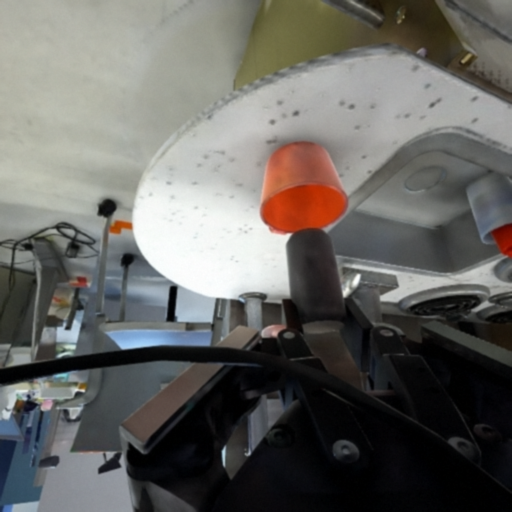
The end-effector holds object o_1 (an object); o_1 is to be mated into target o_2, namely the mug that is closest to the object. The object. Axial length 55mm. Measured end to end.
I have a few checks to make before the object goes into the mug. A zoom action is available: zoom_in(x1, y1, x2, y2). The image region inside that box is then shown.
zoom_in(160, 120, 420, 380)
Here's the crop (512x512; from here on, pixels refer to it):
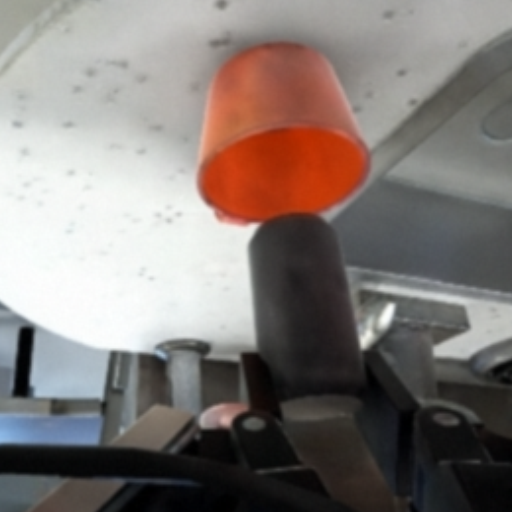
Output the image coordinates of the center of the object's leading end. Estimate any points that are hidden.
(291, 234)
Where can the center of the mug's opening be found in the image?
(282, 180)
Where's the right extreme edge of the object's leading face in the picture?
(332, 228)
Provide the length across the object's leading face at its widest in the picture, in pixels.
82 px
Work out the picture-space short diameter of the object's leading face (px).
43 px
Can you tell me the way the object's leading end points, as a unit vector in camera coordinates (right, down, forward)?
[-0.03, -0.87, 0.50]
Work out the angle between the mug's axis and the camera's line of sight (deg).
56 deg
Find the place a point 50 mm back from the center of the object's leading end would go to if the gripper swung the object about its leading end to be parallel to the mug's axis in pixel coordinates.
(310, 394)
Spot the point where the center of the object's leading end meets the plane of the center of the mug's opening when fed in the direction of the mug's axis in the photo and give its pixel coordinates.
(283, 174)
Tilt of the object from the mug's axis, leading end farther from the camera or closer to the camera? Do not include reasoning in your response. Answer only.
farther
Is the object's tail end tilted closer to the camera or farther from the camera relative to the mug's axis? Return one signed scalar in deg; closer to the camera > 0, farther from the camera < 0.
3
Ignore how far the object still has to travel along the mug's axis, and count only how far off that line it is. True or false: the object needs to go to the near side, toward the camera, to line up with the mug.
False
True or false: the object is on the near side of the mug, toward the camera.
True
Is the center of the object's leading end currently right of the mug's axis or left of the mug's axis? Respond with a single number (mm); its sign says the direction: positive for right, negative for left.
1
